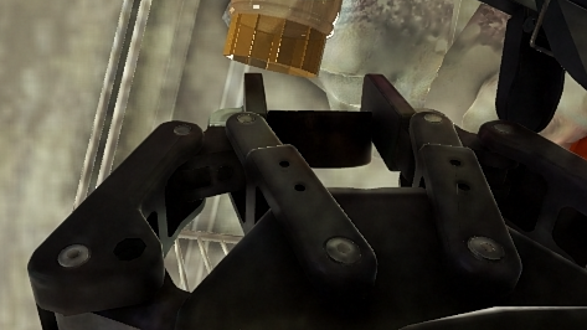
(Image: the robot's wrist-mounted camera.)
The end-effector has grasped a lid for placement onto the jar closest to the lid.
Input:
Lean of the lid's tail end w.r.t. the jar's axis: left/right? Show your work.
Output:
Leading end at (313, 110)
10 mm back along its center line: (313, 136)
If it were straight, that would be at (308, 135)
The difference has a component of 5.5 px right
At about 2.58 px/mm, that's 5.5 / 2.58 = 2.1 mm
Its tail end leans asin(2.1 / 10) = 12° that way, so its leading end points left
Answer: Right

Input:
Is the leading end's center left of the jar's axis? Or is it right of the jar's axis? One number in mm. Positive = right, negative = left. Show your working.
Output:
Leading end at (313, 110), jar at (270, 66)
Gap along the axis ≈ 13.3 mm
Pushed straight on, it lands at (321, 78)
Its miss has a component of 51.6 px right
Scale that way ≈ 2.54 px/mm
Offset = 51.6 / 2.54 = 20.3 mm
Answer: 20.3
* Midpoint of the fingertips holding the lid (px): (310, 94)
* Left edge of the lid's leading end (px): (257, 110)
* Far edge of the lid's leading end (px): (310, 110)
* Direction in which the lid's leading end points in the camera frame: [0.01, -1.00, 0.05]
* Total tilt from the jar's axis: 12°
